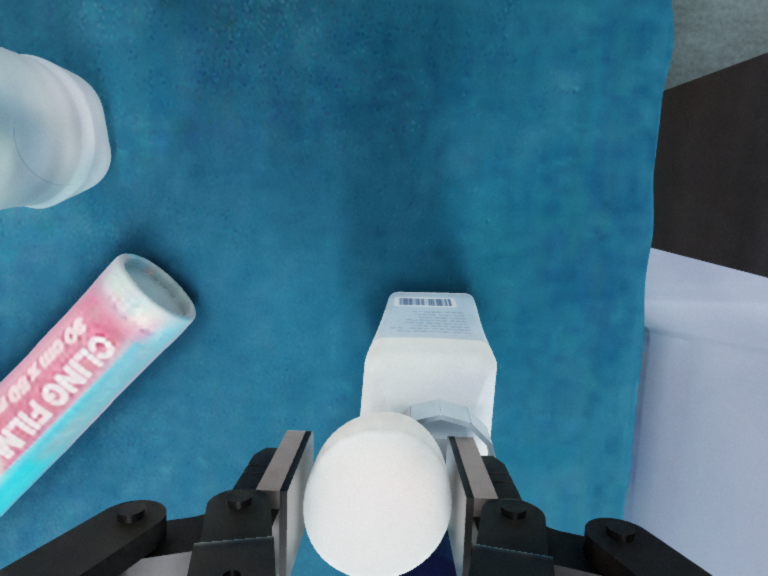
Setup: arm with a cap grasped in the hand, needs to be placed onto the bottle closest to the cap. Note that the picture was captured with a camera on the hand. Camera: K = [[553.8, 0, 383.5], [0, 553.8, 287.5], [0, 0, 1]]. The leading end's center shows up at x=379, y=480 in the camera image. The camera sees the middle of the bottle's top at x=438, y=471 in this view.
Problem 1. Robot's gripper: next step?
Swing the cap's tail end 10° away from the viewer, pivoting on its leading end. Move the cap 15.7 mm to the right and 0.7 mm away from the viewer. Then guide it straight on.
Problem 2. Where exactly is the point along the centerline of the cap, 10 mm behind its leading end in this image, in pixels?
x=378, y=495
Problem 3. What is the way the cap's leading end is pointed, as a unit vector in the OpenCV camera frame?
[0.02, -0.01, 1.00]
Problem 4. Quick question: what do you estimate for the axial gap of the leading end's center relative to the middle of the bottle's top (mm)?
6.2
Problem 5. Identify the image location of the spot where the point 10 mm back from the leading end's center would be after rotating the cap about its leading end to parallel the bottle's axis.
x=377, y=502
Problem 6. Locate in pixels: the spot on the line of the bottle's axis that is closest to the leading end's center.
x=439, y=483
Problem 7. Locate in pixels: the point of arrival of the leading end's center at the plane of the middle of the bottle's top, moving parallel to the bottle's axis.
x=380, y=468
